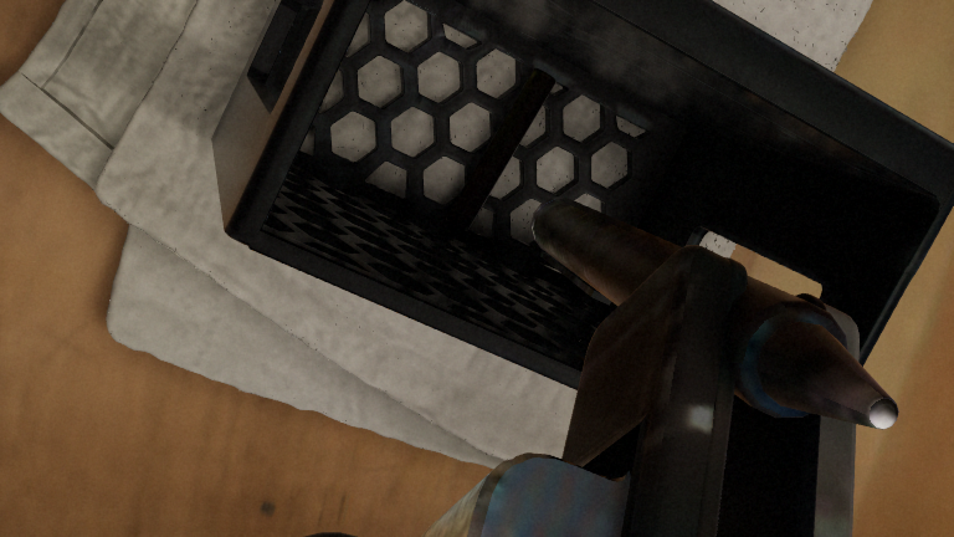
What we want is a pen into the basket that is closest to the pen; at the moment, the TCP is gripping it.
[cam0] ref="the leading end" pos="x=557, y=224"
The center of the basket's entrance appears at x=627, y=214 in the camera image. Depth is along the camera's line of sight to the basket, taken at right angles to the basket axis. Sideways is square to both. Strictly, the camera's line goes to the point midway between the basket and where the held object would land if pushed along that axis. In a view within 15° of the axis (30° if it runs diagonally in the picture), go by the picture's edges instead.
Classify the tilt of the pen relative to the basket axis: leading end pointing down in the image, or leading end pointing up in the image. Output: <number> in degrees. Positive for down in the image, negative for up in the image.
+1
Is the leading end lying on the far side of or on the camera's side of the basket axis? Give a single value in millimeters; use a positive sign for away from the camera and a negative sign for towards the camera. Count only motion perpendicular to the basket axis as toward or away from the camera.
-13
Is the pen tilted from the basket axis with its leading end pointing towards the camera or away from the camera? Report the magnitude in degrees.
10° away
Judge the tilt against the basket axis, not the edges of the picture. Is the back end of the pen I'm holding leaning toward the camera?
Yes.
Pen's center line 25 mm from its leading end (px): x=584, y=240
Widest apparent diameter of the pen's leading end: 56 px
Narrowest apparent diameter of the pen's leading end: 54 px
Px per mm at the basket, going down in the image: 5.2
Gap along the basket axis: 3 mm
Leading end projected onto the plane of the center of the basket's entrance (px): x=552, y=221
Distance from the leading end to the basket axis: 15 mm
